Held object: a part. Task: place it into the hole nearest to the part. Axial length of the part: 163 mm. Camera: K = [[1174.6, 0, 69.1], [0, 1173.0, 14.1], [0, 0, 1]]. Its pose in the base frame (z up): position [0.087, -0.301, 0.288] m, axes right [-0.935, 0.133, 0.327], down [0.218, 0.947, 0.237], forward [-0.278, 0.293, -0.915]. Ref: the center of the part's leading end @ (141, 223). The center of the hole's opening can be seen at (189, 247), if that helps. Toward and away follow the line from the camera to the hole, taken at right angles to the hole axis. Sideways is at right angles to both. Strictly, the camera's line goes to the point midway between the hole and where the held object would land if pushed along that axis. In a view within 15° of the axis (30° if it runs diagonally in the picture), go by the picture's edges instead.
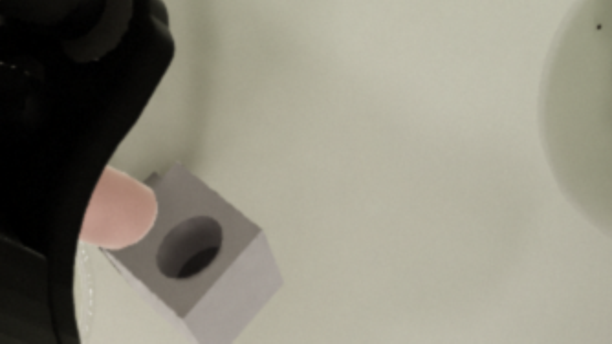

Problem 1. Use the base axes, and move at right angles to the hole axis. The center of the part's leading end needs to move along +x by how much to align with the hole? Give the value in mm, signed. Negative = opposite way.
-5
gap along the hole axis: 35 mm
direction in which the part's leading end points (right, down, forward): [0.57, 0.36, 0.74]
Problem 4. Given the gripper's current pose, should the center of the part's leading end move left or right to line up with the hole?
right
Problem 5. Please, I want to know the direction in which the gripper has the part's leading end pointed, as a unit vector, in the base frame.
[-0.66, 0.63, -0.40]
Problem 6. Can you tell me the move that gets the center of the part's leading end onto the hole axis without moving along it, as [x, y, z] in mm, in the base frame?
[-4.9, -4.5, -2.6]
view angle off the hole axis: 20.4°
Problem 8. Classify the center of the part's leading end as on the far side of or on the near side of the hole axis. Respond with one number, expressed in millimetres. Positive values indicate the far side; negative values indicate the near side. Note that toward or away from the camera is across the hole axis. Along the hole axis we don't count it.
-4
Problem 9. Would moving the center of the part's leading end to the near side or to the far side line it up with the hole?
far side
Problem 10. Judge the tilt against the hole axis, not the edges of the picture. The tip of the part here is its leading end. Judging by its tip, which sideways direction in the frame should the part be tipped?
Left
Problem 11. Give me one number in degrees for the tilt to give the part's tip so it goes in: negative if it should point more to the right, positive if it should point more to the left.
+18.8°
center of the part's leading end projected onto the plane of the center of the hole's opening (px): (176, 276)
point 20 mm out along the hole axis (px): (172, 217)
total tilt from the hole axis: 19.9°
